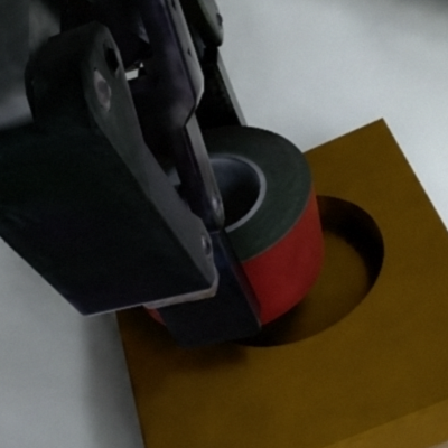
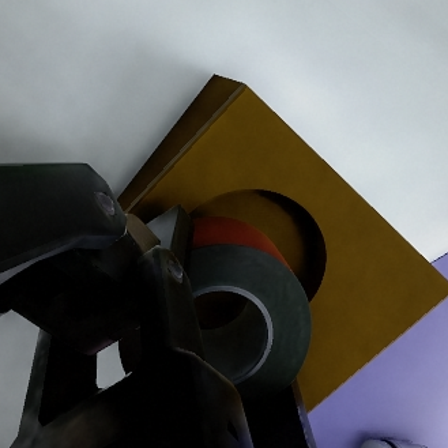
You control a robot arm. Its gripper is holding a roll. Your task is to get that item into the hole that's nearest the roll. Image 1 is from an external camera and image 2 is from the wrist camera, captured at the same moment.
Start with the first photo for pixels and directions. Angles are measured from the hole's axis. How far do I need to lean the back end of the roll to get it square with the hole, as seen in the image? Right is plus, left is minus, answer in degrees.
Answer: -7°

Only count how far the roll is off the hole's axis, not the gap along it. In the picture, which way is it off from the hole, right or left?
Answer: left

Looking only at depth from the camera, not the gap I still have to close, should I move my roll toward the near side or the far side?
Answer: Toward the near side.

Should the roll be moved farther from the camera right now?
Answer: No

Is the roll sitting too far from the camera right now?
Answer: Yes

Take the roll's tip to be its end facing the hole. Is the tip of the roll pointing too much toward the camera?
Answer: No
